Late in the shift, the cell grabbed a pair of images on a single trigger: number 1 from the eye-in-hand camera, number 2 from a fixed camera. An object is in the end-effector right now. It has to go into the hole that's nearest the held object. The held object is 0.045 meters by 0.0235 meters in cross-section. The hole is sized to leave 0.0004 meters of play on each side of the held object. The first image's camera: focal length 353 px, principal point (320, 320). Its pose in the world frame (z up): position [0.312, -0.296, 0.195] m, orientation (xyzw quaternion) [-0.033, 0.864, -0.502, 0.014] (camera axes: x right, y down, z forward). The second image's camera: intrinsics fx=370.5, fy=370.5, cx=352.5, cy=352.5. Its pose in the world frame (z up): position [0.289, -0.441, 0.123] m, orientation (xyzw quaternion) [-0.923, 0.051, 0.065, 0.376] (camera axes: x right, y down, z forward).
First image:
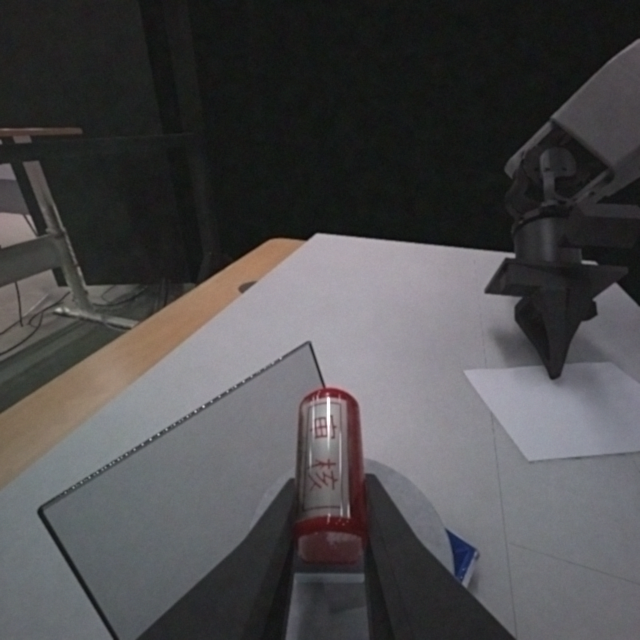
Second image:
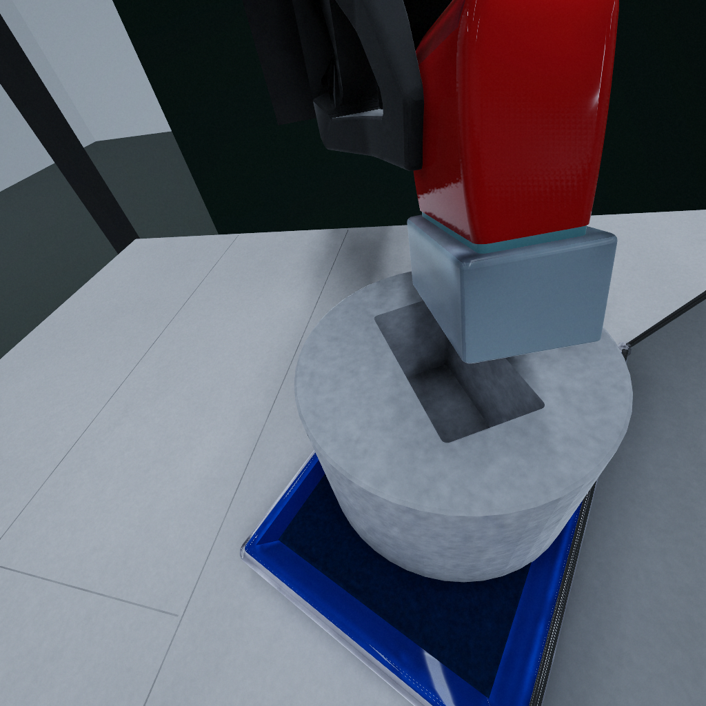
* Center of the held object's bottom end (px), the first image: (328, 508)
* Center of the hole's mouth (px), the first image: (347, 537)
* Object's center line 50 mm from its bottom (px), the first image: (330, 453)
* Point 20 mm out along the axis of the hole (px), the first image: (349, 507)
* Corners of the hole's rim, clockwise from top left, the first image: (308, 490), (361, 482), (398, 599), (328, 614)
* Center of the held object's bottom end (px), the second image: (484, 305)
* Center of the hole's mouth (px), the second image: (446, 354)
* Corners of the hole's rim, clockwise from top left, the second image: (372, 316), (448, 292), (547, 406), (443, 444)
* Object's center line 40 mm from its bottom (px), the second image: (485, 88)
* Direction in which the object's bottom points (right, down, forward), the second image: [0.17, 0.86, 0.48]
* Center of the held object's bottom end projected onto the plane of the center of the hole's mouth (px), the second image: (478, 354)
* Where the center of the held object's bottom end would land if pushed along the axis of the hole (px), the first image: (327, 532)
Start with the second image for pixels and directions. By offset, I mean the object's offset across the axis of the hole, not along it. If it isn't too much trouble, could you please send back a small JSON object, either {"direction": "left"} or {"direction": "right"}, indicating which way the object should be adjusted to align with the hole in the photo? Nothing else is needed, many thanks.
{"direction": "left"}
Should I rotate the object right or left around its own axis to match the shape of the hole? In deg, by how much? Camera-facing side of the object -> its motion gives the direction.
Right, 11°
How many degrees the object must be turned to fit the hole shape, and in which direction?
11° counterclockwise
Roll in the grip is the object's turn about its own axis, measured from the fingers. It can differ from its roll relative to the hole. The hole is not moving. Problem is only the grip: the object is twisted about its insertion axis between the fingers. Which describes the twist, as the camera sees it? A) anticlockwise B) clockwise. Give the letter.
A
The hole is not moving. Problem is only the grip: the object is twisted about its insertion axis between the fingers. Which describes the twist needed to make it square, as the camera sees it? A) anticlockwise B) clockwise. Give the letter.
B
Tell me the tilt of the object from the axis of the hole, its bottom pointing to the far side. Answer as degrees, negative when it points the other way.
-16
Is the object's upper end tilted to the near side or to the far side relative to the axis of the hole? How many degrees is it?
Far side, 16°
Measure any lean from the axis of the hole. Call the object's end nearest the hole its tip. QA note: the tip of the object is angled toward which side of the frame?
Right
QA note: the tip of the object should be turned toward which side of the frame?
Left
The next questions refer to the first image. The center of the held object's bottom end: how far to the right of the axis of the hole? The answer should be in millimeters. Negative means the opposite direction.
-8
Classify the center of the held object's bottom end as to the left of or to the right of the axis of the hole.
Left
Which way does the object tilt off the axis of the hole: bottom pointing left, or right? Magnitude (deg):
Left, 1°
